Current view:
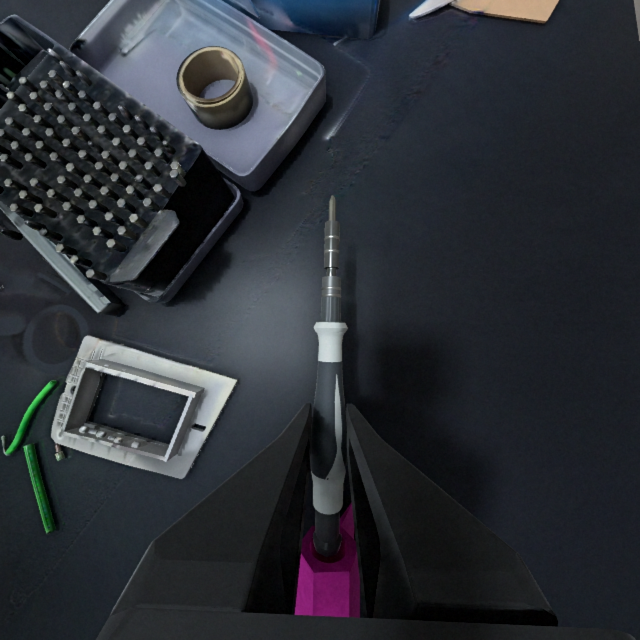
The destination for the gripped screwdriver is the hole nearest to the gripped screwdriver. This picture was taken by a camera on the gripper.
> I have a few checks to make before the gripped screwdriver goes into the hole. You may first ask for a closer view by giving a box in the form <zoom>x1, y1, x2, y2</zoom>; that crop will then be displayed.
<zoom>230, 410, 400, 580</zoom>
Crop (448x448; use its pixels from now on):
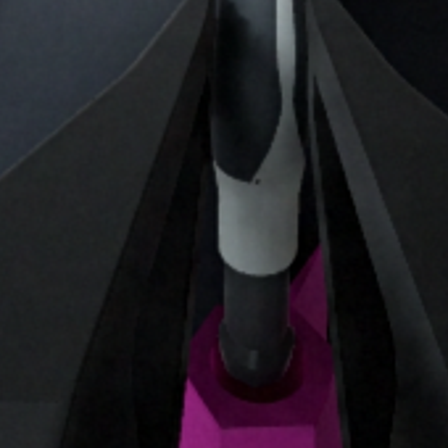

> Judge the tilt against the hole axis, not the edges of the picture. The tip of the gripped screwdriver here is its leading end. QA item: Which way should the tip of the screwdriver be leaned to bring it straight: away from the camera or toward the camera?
The tip should be leaned 4° toward the camera.

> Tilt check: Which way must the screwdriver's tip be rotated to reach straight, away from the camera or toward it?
The tip must be rotated 4° toward the camera.

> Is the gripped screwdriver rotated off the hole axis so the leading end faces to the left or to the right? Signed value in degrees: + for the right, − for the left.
0
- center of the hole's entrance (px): (259, 358)
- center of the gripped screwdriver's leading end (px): (256, 353)
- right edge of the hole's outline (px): (308, 361)
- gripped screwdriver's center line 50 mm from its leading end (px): (260, 62)
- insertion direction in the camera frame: [-0.02, 0.99, -0.10]
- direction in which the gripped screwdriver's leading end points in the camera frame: [-0.02, 1.00, -0.03]
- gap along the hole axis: 1 mm
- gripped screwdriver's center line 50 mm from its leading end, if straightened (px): (261, 54)
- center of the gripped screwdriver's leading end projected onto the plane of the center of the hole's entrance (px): (256, 357)
